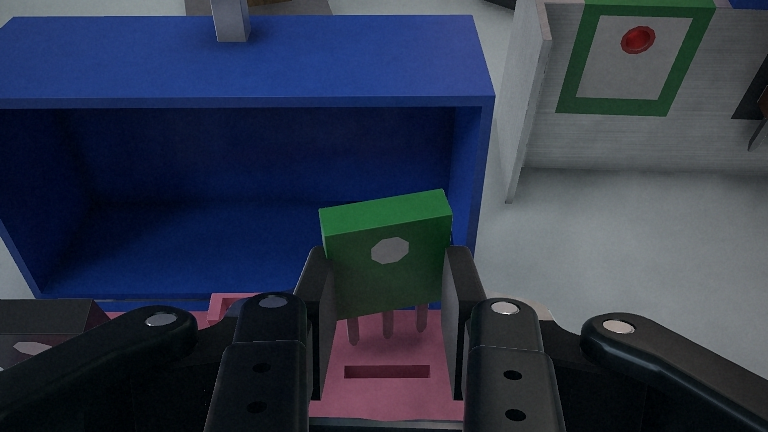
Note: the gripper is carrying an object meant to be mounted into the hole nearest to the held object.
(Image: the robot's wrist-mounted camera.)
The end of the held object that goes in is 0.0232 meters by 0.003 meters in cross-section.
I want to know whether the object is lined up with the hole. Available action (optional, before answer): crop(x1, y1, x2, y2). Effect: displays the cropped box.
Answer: crop(240, 110, 530, 400)
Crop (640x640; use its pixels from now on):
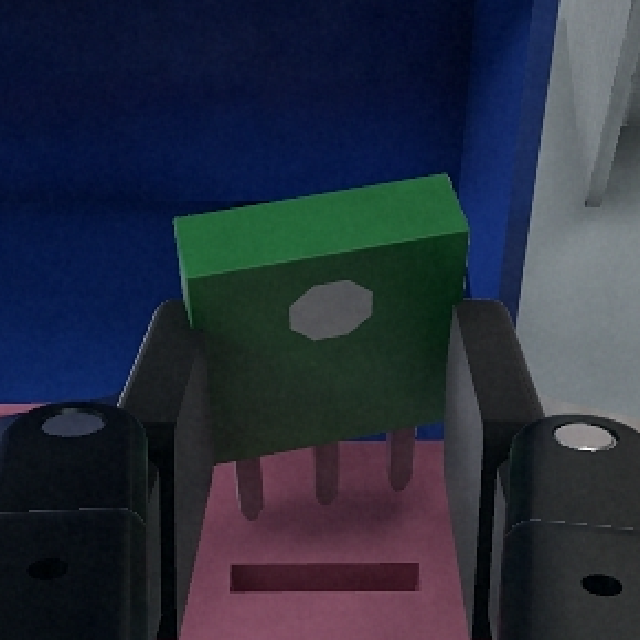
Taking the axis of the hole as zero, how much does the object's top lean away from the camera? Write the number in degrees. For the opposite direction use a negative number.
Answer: 3
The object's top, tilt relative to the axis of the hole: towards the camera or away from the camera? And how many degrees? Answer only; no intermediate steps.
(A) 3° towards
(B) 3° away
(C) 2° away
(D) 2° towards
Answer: B
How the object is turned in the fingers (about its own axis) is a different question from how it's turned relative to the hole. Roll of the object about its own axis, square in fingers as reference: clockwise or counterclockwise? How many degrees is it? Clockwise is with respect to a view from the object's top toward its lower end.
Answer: Counterclockwise, 14°
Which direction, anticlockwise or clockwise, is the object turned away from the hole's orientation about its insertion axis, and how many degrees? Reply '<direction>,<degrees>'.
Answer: anticlockwise,12
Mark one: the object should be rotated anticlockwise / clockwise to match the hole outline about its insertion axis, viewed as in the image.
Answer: clockwise
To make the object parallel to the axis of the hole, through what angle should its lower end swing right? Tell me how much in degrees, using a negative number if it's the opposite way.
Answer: -1
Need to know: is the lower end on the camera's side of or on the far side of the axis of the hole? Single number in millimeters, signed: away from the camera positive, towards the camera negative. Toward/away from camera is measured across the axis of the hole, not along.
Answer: 9.5
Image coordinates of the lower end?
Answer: (325, 502)
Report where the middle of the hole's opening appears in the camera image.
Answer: (325, 577)
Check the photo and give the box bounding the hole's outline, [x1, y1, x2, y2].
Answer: [230, 562, 420, 593]
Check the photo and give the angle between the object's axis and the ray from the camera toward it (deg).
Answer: 32°
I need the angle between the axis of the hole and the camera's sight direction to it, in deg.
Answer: 25°
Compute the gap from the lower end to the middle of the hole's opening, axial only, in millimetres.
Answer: 2.7 mm
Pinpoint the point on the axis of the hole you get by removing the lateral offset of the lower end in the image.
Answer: (325, 568)
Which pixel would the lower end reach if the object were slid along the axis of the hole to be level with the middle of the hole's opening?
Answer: (325, 512)
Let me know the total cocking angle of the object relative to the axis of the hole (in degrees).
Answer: 4°
